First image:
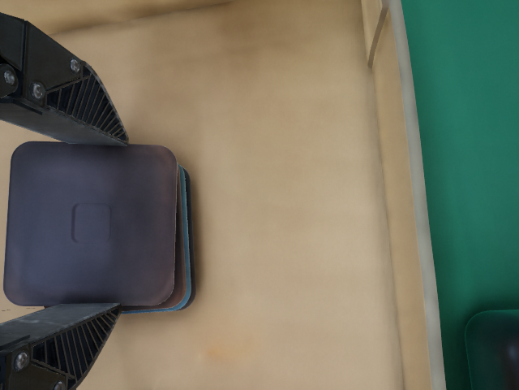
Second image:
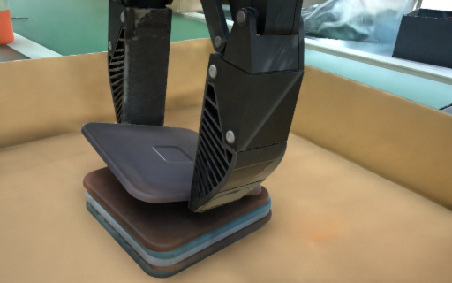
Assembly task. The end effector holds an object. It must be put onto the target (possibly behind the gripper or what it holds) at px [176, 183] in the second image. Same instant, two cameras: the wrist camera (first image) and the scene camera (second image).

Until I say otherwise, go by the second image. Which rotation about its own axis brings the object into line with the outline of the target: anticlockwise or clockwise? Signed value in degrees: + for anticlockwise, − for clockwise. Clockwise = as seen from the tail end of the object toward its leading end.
+6
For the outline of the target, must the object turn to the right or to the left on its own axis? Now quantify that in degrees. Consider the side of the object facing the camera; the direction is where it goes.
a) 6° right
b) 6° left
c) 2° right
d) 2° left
a
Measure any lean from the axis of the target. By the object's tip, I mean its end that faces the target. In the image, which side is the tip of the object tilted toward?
Left
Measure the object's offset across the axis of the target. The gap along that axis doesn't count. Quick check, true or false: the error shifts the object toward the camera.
False
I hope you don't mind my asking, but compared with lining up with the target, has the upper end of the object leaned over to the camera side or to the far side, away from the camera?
Far side
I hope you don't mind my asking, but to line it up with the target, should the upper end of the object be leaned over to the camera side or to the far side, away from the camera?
Camera side
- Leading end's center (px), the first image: [93, 223]
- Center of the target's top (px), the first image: [108, 234]
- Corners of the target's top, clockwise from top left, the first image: [39, 169], [176, 151], [185, 307], [39, 317]
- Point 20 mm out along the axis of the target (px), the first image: [83, 232]
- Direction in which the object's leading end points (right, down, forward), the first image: [-0.10, 0.08, 0.99]
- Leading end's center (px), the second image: [171, 159]
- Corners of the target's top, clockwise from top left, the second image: [76, 174], [189, 140], [277, 191], [156, 251]
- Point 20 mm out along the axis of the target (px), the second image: [177, 148]
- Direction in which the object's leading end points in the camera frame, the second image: [-0.31, 0.90, 0.31]
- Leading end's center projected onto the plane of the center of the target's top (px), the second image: [170, 179]
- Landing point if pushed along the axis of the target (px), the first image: [107, 224]
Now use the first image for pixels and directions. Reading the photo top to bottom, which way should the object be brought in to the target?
Toward the bottom
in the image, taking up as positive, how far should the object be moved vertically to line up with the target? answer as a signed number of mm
-4.6 mm
